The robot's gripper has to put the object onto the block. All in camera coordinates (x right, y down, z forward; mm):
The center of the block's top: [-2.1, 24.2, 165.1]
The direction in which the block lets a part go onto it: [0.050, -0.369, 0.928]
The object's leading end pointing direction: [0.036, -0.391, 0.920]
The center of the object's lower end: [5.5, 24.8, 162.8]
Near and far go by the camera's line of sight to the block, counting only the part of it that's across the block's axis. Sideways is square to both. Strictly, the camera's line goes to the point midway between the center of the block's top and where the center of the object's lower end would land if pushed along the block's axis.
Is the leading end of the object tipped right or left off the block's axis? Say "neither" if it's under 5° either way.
neither
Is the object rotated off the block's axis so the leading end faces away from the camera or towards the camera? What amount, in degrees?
towards, 1°
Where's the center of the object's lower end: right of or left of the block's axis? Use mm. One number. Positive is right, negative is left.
7.7
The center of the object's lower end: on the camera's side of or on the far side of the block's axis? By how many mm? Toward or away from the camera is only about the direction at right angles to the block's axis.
camera's side, 0.7 mm
